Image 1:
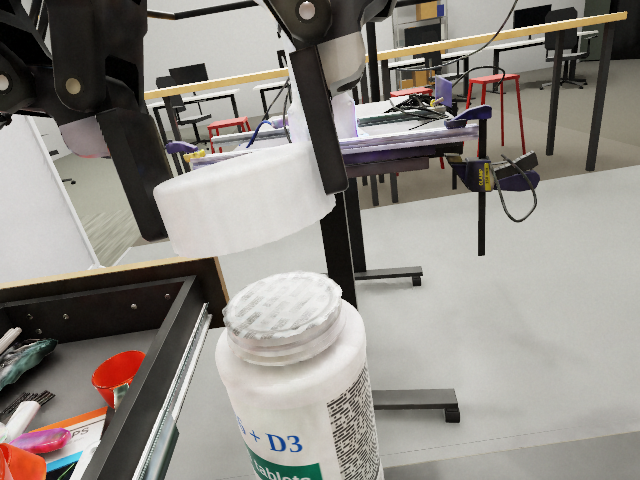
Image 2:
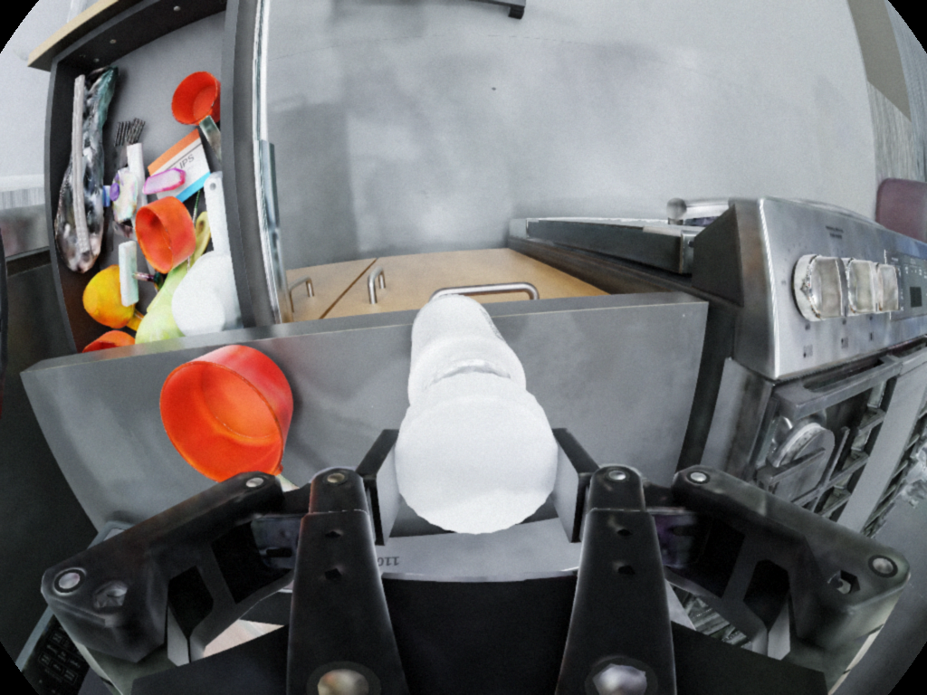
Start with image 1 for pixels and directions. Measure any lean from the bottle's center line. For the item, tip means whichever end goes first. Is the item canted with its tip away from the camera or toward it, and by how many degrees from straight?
Tip toward the camera, 7°
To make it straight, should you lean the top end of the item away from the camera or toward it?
toward
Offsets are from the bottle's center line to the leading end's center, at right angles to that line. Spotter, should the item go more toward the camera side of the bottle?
Yes
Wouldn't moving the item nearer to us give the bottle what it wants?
Yes
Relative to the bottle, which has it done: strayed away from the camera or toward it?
away
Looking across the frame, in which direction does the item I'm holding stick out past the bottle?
To the left.
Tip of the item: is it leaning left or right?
Right.
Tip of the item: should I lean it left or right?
Left.
